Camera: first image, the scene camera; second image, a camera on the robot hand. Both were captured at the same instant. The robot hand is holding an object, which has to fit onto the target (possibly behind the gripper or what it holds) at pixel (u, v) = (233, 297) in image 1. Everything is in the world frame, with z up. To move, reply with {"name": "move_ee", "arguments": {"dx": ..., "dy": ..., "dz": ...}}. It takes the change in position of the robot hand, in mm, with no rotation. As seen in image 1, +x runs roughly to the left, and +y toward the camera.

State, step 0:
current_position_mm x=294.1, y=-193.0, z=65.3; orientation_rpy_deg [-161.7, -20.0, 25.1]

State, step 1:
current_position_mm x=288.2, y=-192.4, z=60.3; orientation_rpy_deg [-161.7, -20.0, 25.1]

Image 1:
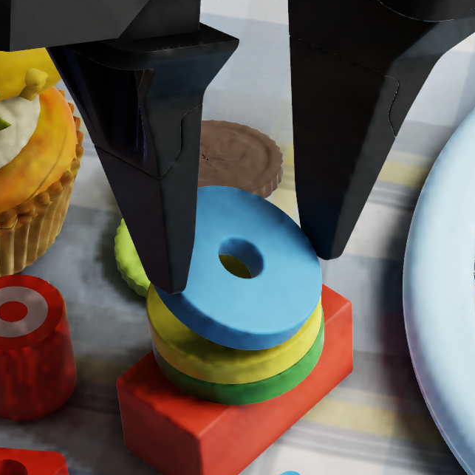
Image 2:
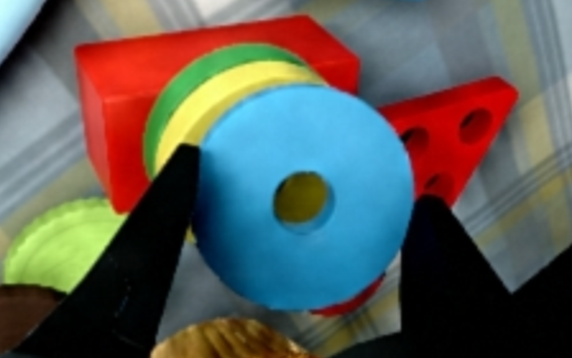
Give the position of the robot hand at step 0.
x=294.1, y=-193.0, z=65.3

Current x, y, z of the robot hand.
x=288.2, y=-192.4, z=60.3

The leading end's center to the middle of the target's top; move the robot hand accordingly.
{"name": "move_ee", "arguments": {"dx": -0.9, "dy": -2.1, "dz": -10.5}}
